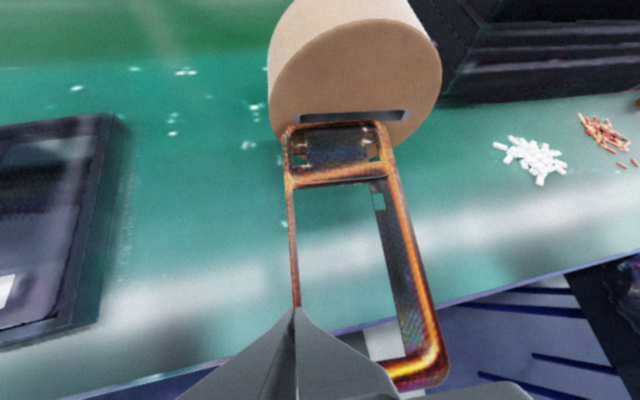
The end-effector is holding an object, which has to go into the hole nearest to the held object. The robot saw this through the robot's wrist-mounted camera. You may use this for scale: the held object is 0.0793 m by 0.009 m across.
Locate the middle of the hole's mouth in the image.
(352, 117)

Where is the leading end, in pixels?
(332, 124)

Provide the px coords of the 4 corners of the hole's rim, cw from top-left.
(299, 114), (406, 109), (400, 120), (299, 125)

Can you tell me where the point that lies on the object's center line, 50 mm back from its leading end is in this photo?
(342, 183)

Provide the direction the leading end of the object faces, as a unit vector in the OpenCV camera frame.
[-0.12, -0.93, 0.34]

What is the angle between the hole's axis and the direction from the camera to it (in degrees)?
46 degrees

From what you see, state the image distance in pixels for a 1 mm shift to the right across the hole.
1.4

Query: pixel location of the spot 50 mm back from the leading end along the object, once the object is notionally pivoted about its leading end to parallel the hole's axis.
(344, 180)

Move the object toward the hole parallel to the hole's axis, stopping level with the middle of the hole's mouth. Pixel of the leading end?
(332, 124)

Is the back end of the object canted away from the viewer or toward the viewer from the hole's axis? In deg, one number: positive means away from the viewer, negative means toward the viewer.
5

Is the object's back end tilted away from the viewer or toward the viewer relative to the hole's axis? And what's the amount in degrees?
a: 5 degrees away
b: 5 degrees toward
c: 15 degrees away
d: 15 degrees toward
a

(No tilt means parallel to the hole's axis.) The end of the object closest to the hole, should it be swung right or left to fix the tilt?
It should be swung left.

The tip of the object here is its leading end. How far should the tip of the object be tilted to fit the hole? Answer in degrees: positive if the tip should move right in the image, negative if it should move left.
-2°

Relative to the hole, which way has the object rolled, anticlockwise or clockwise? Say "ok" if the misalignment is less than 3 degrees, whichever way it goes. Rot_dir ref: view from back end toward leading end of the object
ok
